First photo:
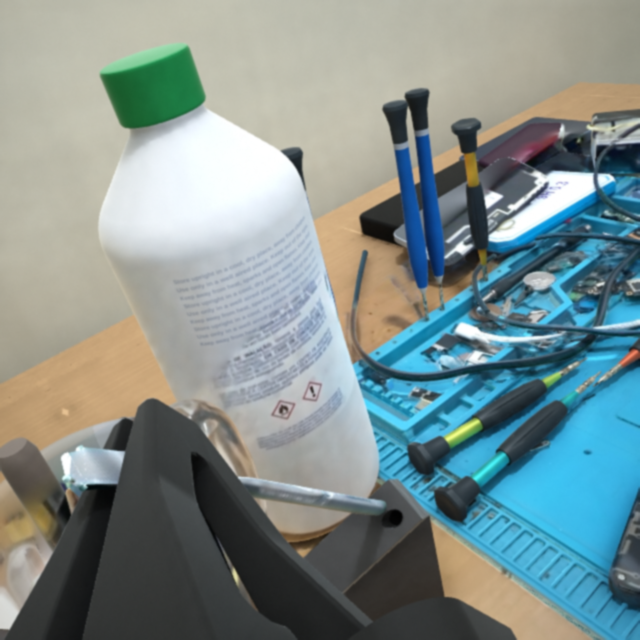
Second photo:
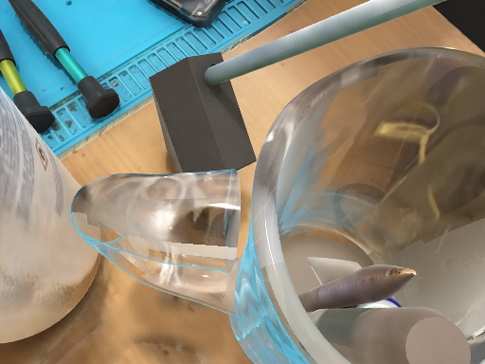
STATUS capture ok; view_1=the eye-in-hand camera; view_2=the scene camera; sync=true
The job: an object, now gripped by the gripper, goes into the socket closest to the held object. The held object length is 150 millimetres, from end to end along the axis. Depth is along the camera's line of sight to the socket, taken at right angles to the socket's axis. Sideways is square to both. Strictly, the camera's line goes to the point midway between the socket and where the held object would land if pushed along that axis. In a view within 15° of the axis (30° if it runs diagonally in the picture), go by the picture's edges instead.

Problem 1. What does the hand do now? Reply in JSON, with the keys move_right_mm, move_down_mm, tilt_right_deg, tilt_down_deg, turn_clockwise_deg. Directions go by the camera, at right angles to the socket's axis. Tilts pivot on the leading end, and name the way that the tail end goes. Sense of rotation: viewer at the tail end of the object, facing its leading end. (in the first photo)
{"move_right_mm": 3.8, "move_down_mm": 3.6, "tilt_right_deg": 9, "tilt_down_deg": 6, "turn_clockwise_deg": 0}
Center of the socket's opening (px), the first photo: (392, 519)
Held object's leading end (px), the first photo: (380, 508)
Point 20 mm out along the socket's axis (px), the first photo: (382, 523)
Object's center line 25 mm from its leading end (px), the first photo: (355, 503)
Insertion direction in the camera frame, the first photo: [0.26, 0.22, 0.94]
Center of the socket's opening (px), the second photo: (216, 74)
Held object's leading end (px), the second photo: (207, 77)
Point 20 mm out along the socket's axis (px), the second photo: (256, 56)
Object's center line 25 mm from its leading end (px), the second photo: (253, 59)
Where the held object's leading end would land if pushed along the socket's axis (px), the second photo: (207, 78)
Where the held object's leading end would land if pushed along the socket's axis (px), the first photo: (381, 508)
